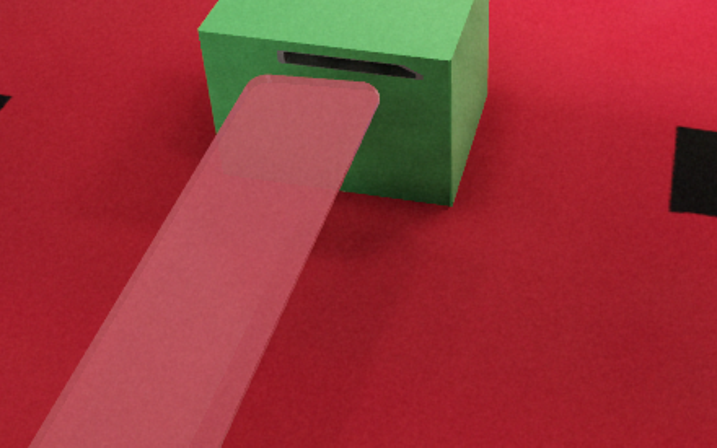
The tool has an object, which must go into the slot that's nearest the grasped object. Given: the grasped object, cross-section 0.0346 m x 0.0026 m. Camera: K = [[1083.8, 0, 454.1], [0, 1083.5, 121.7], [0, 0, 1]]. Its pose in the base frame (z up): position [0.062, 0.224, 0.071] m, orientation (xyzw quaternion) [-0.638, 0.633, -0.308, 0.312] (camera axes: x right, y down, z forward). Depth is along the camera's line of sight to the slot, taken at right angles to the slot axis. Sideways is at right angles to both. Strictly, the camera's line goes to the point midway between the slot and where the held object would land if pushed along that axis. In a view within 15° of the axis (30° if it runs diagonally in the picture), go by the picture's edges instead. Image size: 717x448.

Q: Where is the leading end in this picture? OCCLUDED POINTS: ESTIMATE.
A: [318, 82]
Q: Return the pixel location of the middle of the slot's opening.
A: [349, 64]
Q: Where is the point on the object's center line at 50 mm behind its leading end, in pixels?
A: [239, 230]
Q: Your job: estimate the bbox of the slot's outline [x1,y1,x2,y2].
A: [283, 51, 412, 78]
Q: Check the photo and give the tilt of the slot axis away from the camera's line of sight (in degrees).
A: 39°
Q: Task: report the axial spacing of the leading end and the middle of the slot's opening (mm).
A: 13.9 mm
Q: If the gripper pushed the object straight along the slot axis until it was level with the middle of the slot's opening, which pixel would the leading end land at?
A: [334, 51]
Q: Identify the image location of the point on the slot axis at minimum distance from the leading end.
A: [333, 96]
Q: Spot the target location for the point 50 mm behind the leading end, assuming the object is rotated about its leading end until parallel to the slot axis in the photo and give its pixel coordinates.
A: [246, 216]
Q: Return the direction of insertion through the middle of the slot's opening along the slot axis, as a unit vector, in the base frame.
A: [0.98, -0.20, 0.00]
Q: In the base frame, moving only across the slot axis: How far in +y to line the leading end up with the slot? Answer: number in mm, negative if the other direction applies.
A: -3.7
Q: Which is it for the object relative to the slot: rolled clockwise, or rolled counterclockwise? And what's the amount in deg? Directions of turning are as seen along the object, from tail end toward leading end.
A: counterclockwise, 6°
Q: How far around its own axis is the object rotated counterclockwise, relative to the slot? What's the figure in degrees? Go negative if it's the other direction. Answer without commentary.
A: +6
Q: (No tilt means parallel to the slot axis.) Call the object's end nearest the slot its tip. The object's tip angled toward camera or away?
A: toward
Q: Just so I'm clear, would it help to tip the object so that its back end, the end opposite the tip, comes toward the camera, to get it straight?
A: Yes
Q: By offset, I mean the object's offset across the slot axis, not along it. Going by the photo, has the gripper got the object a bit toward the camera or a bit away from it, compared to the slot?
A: A bit toward the camera, 1.7 mm.
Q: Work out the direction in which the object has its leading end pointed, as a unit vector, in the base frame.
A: [0.96, -0.25, 0.09]
